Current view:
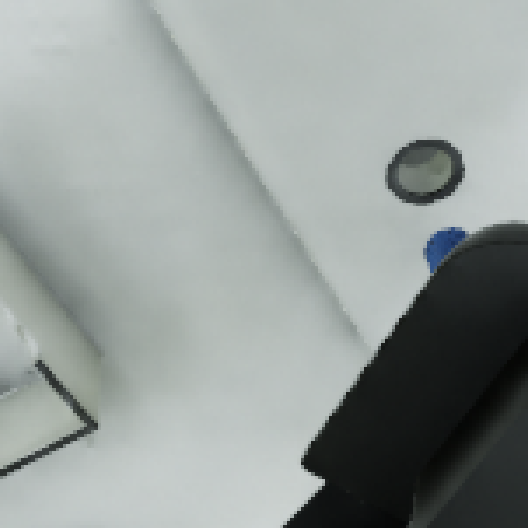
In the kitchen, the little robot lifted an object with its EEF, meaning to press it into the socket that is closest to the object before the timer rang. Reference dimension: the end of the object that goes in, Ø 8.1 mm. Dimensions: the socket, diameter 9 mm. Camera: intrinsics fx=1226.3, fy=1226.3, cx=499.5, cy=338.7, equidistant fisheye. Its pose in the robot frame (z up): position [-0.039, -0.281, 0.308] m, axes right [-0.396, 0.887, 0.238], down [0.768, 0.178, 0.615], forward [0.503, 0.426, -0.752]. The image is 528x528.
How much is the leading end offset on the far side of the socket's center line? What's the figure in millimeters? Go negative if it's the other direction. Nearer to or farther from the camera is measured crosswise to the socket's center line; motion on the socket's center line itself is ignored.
5.7
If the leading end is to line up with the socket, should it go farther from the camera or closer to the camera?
Closer
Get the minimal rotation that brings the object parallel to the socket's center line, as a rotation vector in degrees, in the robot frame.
[6, -2, 0]
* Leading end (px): (449, 248)
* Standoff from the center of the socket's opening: 13.8 mm
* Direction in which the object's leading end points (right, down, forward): [-0.32, -0.66, 0.68]
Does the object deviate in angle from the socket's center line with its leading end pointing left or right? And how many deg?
Hard to tell from this view: probably between 13° left and 17° right. I'd look again from closer, or from another side.
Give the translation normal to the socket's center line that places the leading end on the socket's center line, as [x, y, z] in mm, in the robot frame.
[-4.8, -3.1, 0.0]
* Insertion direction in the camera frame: [-0.24, -0.61, 0.75]
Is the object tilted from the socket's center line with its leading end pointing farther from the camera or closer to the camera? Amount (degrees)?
Can't tell exactly from this view: probably between 18° closer and 12° farther. A closer look or another angle would help.
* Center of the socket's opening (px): (425, 172)
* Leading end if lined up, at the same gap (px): (442, 218)
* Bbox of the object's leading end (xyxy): [423, 227, 474, 268]
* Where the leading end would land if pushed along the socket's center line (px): (431, 201)
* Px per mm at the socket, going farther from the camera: 5.2
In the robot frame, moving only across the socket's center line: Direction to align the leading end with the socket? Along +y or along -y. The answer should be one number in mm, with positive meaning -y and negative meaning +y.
3.1
